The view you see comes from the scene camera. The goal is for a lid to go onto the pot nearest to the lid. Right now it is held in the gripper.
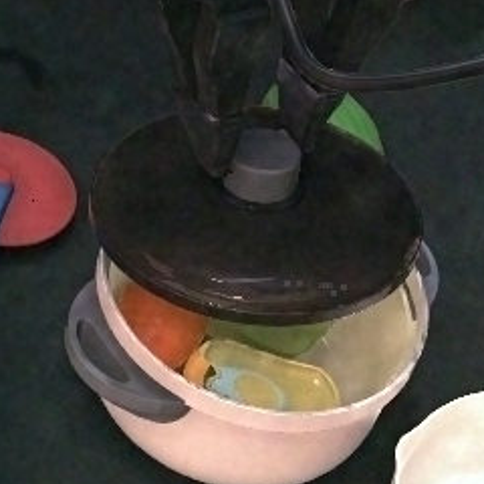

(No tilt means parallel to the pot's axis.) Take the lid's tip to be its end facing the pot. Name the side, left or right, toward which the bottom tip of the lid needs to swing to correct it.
left

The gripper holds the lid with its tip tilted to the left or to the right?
The tip is tilted to the right.

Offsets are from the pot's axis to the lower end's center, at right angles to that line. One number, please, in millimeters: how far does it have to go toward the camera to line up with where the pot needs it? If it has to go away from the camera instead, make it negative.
+11.2 mm

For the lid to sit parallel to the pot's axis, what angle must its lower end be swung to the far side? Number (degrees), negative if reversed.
+6

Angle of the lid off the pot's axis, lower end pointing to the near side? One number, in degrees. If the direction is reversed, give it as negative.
+6
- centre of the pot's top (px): (267, 280)
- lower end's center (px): (255, 219)
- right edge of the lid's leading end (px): (418, 257)
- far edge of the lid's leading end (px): (292, 129)
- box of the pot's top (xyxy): [101, 159, 428, 415]
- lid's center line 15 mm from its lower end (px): (260, 184)
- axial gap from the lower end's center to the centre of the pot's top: 14.7 mm
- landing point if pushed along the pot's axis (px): (244, 247)
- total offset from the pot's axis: 15.9 mm
